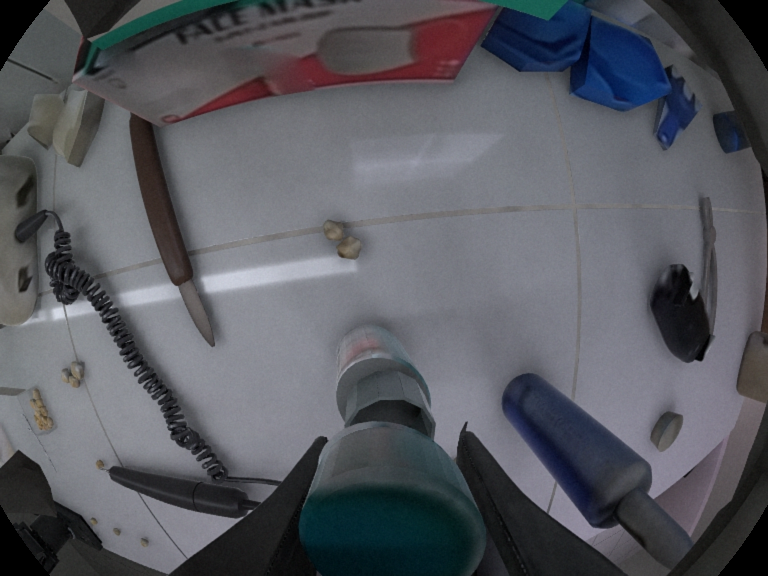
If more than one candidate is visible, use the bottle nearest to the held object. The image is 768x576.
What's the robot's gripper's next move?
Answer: Tilt the held object's tail end 6° to the right and 12° away from the viewer, pivoting on its leading end. Move the held object 2.4 mm to the right and 0.9 mm away from the viewer. Then slide it straight on.
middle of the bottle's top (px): (390, 435)
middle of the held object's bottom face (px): (389, 494)
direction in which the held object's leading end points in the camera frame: [0.06, 0.06, 1.00]
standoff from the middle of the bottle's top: 28.1 mm
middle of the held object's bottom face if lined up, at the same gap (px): (399, 495)
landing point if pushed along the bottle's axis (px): (382, 433)
